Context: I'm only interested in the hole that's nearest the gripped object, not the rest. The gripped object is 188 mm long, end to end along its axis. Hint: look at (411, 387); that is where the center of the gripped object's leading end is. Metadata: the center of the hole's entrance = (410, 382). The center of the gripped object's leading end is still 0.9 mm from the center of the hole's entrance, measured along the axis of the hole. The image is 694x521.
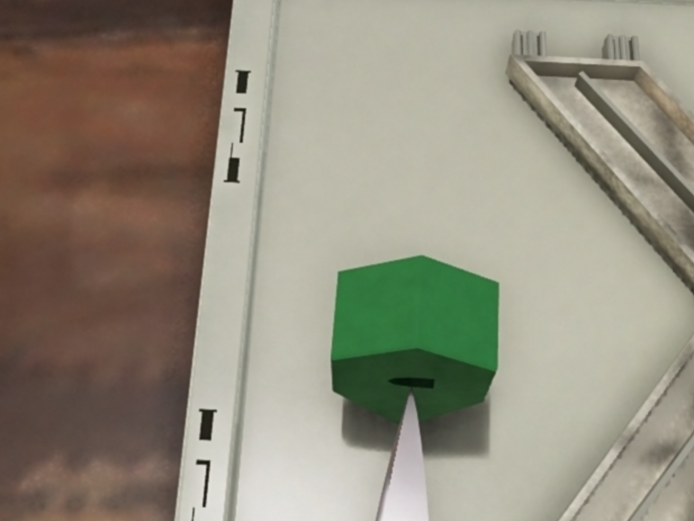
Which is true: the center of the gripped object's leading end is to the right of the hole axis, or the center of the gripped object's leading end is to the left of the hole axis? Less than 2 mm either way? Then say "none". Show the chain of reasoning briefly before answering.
Leading end at (411, 387), hole at (410, 382)
Gap along the axis ≈ 0.9 mm
Pushed straight in, it lands at (411, 383)
Its miss has a component of 0.9 px to the right
Scale that way ≈ 4.49 px/mm
Offset = 0.9 / 4.49 = 0.2 mm
=> none

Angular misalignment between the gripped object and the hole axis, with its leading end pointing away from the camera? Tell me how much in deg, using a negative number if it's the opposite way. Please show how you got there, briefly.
If it were straight, the gripped object would be seen about 70° from end-on
It's seen about 66° from end-on
Its rear end leans 70 - 66 = 4° nearer to the camera, so its leading end points further from the camera
=> 4
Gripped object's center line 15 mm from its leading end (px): (406, 450)
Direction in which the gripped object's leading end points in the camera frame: [0.09, -0.90, 0.42]
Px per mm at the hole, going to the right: 4.5
